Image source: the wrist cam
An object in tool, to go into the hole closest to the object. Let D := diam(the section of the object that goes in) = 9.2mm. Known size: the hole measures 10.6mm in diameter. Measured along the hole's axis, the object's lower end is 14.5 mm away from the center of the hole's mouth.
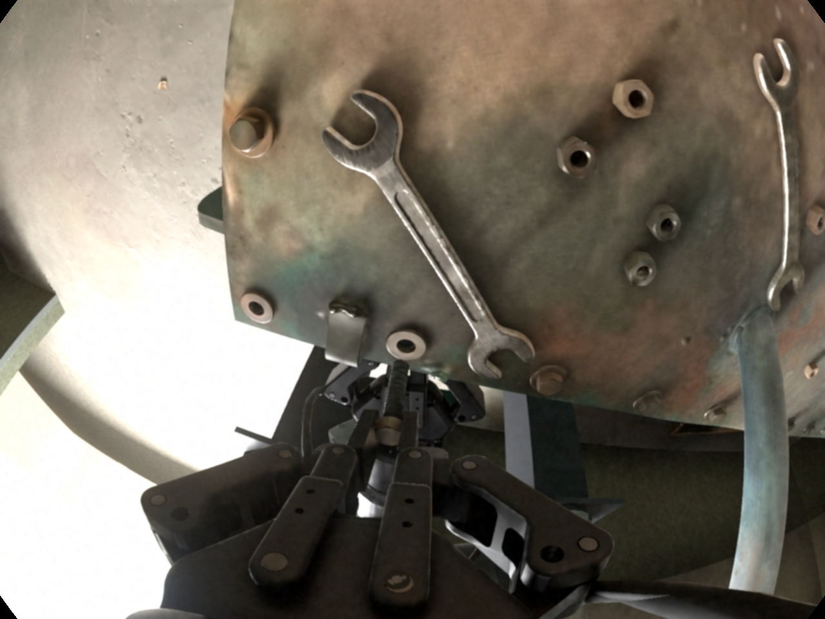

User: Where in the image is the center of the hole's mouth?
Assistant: (406, 346)
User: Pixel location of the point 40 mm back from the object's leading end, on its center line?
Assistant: (390, 425)
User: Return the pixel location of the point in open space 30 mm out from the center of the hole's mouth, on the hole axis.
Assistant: (397, 386)
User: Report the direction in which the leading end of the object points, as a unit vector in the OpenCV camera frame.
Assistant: [0.09, -0.58, 0.81]
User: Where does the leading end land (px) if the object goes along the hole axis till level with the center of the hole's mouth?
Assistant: (405, 346)
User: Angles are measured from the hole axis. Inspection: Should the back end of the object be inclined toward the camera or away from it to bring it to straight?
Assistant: The back end should be inclined 2° away from the camera.
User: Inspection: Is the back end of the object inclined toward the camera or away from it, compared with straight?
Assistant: The back end is inclined 2° toward the camera.
